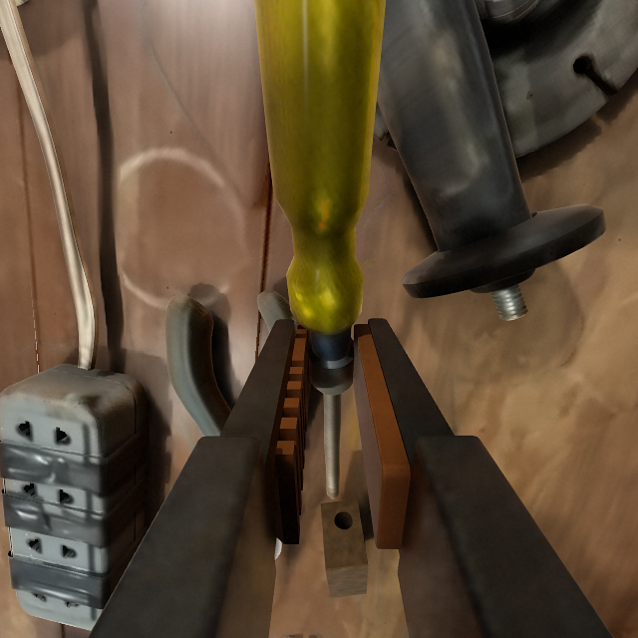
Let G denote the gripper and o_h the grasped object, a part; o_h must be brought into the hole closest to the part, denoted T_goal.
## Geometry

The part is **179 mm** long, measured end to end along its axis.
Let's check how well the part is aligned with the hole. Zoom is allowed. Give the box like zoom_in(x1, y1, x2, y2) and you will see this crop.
zoom_in(280, 440, 380, 540)
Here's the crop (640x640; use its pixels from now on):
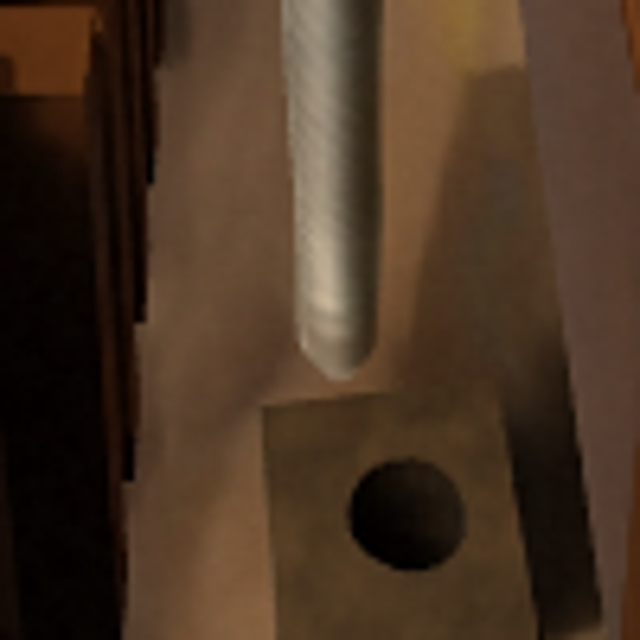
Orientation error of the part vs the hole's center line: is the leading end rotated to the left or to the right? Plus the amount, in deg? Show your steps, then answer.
Leading end at (339, 367)
30 mm back along its center line: (343, 133)
If it were straight, that would be at (312, 107)
The difference has a component of 28.7 px to the right
At about 19.51 px/mm, that's 28.7 / 19.51 = 1.5 mm
Its rear end leans asin(1.5 / 30) = 3° that way, so its leading end points to the left
Answer: Left, 3°
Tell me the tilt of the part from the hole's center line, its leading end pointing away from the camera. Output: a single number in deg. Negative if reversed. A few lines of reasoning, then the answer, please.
If it were straight, the part would be seen about 23° from end-on
It's seen about 21° from end-on
Its rear end leans 23 - 21 = 2° nearer to the camera, so its leading end points further from the camera
Answer: +2
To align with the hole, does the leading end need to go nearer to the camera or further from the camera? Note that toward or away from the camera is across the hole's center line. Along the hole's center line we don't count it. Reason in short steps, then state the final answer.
Leading end at (339, 367), hole at (407, 515)
Gap along the axis ≈ 7.0 mm
Pushed straight in, it lands at (344, 416)
Its miss has a component of 103.4 px further from the camera
Scale that way ≈ 17.55 px/mm
Offset = 103.4 / 17.55 = 5.9 mm
Answer: Nearer
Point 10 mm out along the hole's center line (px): (402, 445)
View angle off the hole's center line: 20°
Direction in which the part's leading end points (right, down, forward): [0.02, 0.76, 0.65]
